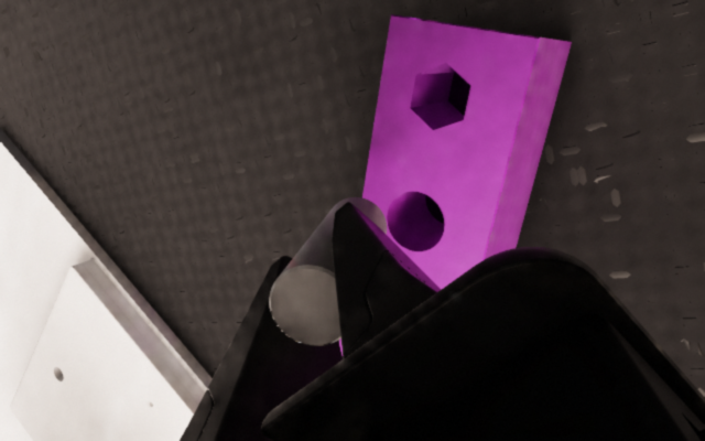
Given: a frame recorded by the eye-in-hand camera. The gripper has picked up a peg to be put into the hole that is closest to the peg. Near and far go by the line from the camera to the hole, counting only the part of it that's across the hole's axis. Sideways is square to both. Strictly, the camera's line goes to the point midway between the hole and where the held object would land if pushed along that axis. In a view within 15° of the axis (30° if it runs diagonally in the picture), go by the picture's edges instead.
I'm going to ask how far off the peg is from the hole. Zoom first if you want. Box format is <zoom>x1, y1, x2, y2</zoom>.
<zoom>90, 1, 530, 441</zoom>
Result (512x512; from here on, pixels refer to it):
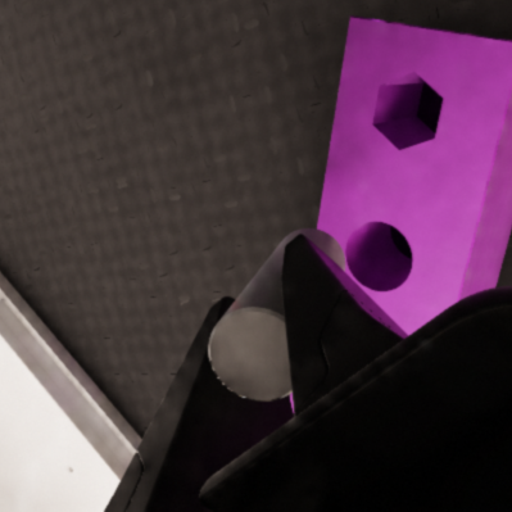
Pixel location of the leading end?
[310, 262]
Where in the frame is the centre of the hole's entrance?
[378, 256]
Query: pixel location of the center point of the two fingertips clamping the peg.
[272, 290]
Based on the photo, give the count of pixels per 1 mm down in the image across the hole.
4.1
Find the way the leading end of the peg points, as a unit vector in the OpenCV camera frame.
[0.18, -0.29, 0.94]
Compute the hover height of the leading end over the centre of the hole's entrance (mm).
17.6 mm
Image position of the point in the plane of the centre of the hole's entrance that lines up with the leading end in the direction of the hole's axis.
[344, 244]
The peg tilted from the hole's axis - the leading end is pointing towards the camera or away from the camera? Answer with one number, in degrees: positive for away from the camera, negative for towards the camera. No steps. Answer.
16
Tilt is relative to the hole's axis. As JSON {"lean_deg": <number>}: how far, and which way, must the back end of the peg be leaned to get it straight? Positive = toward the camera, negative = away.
{"lean_deg": -16}
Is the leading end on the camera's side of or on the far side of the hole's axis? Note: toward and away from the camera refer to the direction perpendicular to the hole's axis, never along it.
far side
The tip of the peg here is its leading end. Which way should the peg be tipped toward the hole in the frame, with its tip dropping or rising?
dropping
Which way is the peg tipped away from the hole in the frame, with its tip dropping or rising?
rising
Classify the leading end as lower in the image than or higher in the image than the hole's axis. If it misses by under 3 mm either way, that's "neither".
higher
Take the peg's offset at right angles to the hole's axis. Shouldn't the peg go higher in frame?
No
